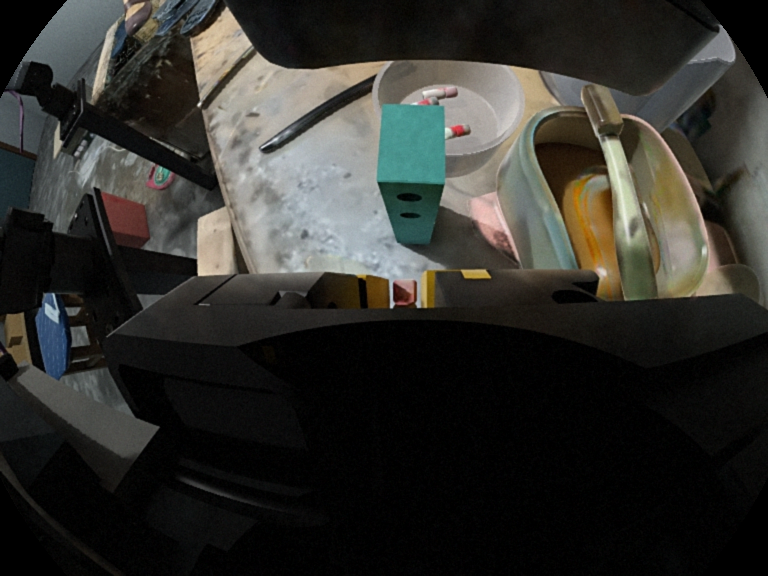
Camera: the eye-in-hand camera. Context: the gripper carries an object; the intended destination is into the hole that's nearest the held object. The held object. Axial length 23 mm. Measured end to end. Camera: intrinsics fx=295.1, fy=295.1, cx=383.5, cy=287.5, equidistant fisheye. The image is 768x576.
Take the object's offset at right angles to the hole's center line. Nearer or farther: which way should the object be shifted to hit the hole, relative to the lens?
Nearer
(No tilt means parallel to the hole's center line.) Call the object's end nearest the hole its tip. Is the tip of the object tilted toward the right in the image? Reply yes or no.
no
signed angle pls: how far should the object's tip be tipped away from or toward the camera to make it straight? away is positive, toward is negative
+6.2°
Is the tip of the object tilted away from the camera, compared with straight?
No
